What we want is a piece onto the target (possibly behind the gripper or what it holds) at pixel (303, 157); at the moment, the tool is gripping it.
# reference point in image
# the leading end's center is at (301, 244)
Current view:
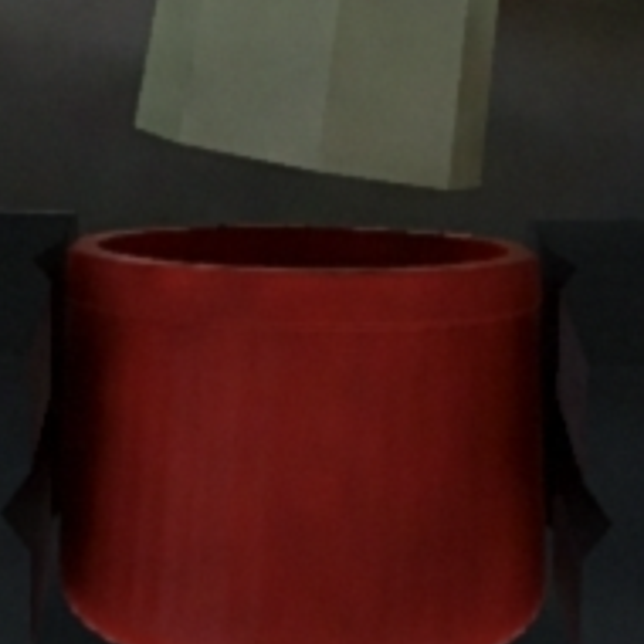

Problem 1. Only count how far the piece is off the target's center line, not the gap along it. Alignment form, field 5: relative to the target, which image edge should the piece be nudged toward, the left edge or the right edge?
Left edge

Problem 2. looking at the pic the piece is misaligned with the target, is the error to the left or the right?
to the right

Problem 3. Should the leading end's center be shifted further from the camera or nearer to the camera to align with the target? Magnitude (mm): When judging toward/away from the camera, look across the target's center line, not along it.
Can't tell exactly from this view: somewhere between 4.0 mm further and 23.0 mm further. A closer look or another angle would help.

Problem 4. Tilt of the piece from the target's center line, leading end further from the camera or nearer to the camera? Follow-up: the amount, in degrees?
further, 1°
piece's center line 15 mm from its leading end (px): (301, 516)
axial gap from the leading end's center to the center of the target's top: 4.8 mm
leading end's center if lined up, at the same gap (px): (293, 227)
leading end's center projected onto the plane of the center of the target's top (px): (312, 166)
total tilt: 9°
